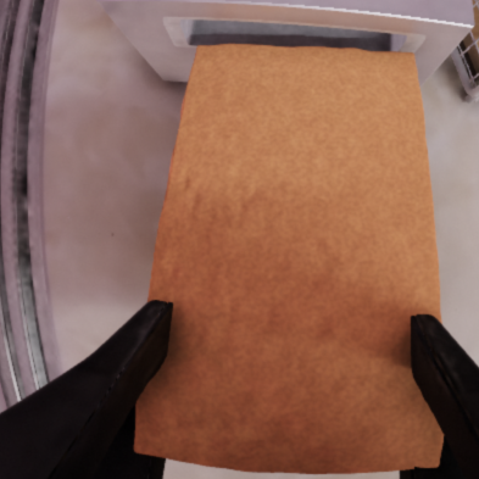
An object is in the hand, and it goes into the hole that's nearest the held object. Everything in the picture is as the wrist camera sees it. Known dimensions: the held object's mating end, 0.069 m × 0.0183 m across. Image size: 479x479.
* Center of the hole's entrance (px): (289, 38)
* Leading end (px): (301, 62)
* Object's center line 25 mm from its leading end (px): (297, 132)
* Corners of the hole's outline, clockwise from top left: (174, 17), (408, 35), (393, 61), (189, 45)
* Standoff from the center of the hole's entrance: 6.6 mm
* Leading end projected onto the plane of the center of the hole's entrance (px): (303, 44)

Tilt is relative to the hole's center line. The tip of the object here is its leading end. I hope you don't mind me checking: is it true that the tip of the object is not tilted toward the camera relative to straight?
Yes

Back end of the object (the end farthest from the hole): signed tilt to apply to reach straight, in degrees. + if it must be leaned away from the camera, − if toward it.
16°

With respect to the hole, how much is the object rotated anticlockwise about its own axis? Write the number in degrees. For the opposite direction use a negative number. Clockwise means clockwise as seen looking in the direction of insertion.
1

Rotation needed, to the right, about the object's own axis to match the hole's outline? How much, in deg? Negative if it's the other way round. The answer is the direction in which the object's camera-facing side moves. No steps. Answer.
1

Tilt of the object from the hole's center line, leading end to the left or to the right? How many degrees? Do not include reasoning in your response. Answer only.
1 degree left

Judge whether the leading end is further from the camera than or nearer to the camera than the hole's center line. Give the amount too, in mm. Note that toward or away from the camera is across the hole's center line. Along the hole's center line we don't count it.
2.8 mm further

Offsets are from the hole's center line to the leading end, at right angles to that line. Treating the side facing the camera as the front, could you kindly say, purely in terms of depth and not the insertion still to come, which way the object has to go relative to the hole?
Toward the front
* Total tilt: 16 degrees
